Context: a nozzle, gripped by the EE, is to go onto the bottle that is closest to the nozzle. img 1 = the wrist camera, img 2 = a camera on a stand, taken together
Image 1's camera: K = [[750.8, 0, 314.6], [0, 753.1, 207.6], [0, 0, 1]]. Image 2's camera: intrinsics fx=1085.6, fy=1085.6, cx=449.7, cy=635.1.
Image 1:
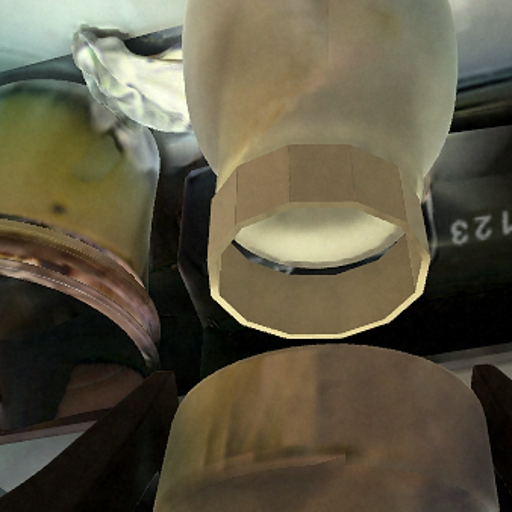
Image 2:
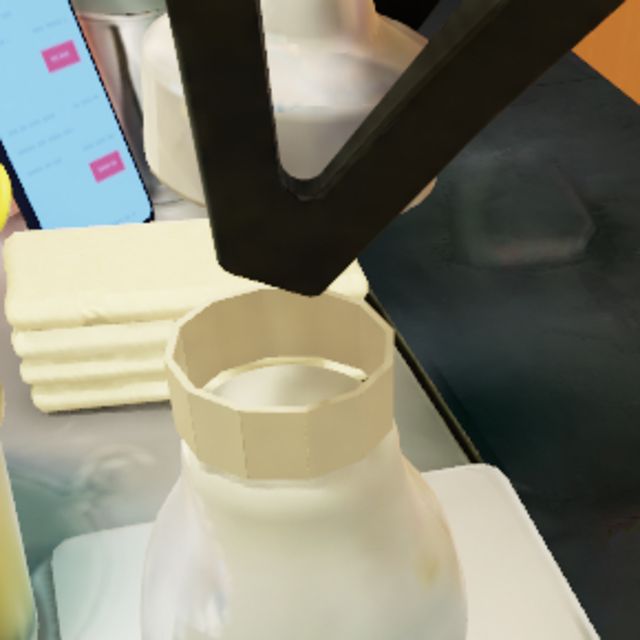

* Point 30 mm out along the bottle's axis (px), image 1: [327, 438]
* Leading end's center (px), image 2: [292, 166]
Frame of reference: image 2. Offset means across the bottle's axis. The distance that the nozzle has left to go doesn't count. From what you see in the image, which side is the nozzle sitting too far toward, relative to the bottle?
The right
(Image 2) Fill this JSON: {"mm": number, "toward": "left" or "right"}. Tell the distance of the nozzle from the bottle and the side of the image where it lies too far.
{"mm": 3.9, "toward": "right"}
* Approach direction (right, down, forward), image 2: [-0.04, 0.67, 0.74]
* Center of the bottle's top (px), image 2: [281, 343]
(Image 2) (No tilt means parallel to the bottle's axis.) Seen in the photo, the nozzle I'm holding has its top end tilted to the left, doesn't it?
No
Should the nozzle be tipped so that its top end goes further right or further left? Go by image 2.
left
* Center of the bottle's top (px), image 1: [318, 277]
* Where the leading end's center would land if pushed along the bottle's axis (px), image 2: [304, 343]
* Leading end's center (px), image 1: [327, 428]
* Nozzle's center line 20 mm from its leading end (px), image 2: [296, 20]
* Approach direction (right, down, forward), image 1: [-0.04, -0.73, 0.69]
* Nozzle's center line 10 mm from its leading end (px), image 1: [329, 494]
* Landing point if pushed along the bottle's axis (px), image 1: [318, 263]
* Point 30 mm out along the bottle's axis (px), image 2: [266, 168]
